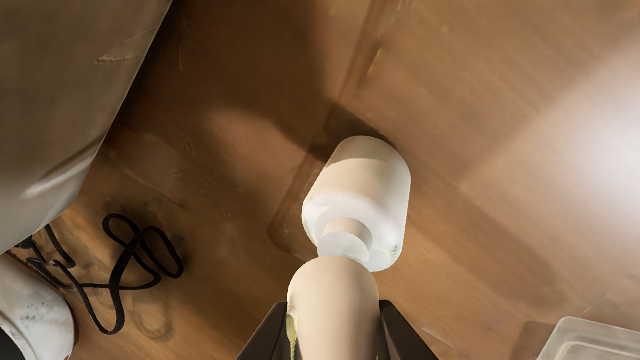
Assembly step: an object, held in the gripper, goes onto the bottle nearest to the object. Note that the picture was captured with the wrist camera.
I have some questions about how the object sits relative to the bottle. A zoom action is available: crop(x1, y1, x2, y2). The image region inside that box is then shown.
crop(240, 130, 470, 360)
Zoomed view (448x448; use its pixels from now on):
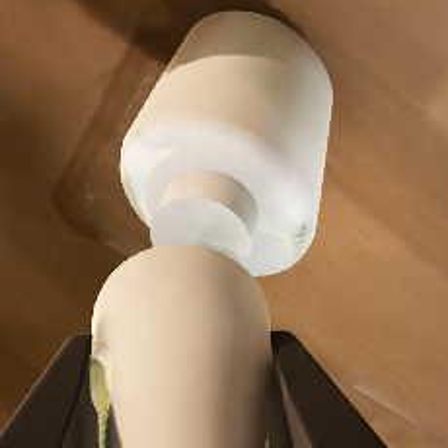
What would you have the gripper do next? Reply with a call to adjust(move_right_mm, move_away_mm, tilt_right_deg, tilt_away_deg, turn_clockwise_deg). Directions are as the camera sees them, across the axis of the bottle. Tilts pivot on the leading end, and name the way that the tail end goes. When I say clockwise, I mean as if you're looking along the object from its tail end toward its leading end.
adjust(-1.2, -2.4, -11, 10, 0)
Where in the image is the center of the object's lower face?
(181, 317)
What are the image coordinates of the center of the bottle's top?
(199, 240)
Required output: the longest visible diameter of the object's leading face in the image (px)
174 px
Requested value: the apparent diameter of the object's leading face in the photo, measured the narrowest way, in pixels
143 px
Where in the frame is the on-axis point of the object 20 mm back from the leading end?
(180, 419)
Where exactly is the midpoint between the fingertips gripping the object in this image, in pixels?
(181, 367)
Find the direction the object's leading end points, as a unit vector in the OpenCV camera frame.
[0.03, -0.34, 0.94]
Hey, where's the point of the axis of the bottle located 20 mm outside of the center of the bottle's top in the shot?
(167, 329)
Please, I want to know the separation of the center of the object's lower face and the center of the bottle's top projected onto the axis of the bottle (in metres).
0.0144 m
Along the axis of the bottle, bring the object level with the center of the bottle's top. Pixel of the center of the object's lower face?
(202, 254)
